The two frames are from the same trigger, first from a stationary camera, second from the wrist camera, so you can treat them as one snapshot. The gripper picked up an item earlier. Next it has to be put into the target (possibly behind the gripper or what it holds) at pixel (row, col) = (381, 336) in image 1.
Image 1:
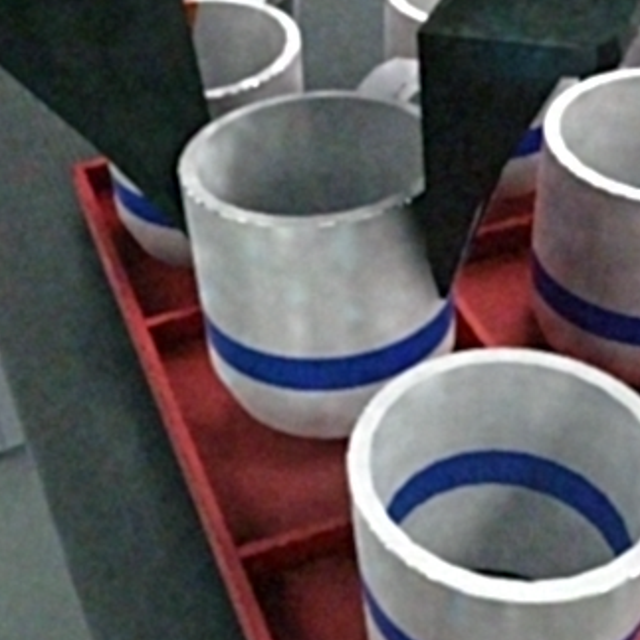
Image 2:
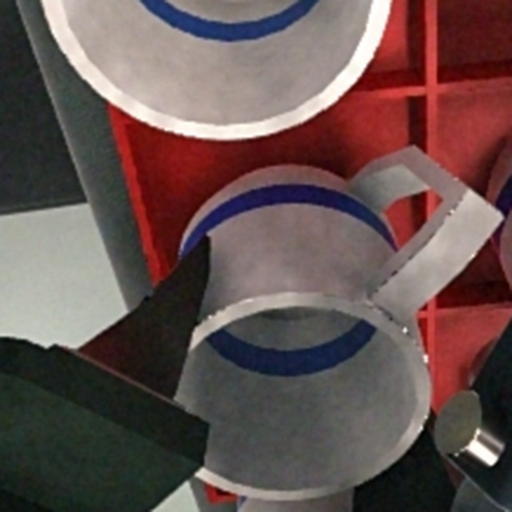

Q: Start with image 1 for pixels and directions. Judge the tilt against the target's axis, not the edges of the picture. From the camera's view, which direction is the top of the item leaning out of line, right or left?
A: Left
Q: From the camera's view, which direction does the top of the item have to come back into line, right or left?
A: Right
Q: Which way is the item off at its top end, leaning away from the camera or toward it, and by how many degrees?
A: Away from the camera, 5°
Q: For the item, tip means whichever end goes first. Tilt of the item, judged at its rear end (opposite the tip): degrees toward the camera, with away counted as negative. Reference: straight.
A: -5°
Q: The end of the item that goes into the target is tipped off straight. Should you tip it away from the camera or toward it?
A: away
